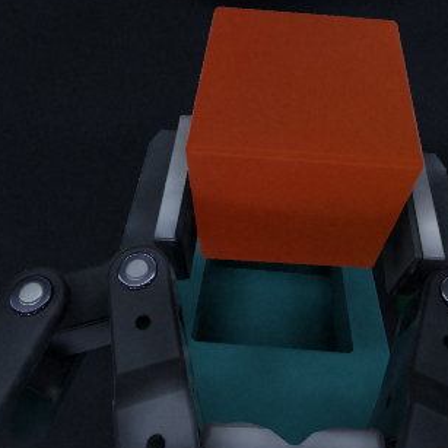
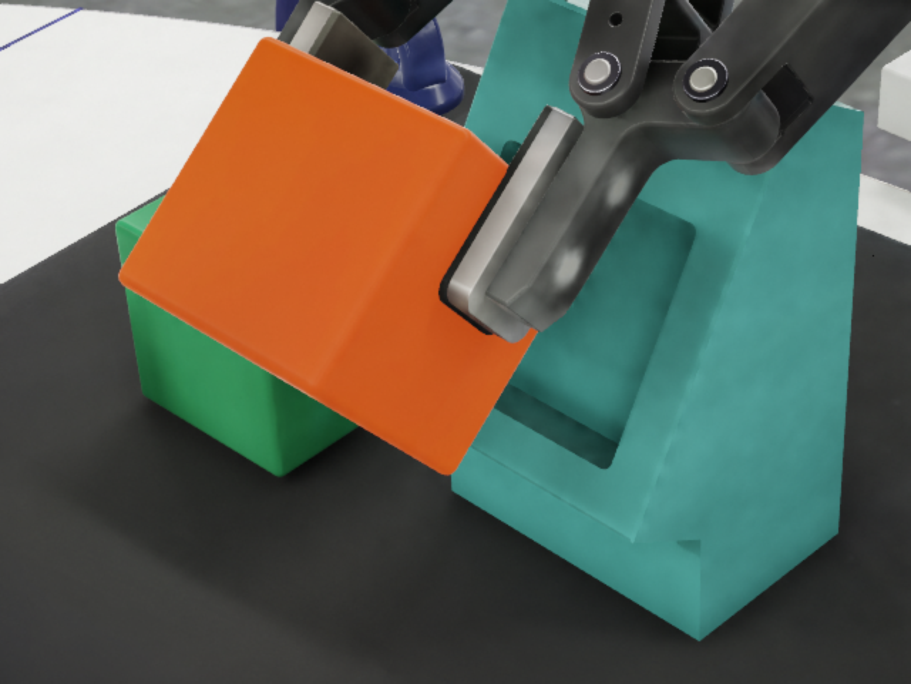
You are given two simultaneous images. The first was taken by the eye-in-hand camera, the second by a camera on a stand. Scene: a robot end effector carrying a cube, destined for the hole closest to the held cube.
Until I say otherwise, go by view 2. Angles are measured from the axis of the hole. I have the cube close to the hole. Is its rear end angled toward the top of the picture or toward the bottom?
Top
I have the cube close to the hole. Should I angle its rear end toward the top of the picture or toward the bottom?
Bottom
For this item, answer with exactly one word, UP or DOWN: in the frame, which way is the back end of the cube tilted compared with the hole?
UP
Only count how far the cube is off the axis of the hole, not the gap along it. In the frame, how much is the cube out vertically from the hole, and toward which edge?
2.9 mm, toward the bottom edge
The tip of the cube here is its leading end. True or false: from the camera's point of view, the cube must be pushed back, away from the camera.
False
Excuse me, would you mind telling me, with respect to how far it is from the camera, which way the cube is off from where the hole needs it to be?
Too far from the camera
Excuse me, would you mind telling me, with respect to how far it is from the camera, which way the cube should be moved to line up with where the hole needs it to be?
Nearer the camera
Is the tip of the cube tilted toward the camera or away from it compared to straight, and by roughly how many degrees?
Away from the camera, 9°
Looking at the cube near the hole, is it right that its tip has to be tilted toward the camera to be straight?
Yes
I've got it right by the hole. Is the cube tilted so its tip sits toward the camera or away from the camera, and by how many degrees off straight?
Tip away from the camera, 9°
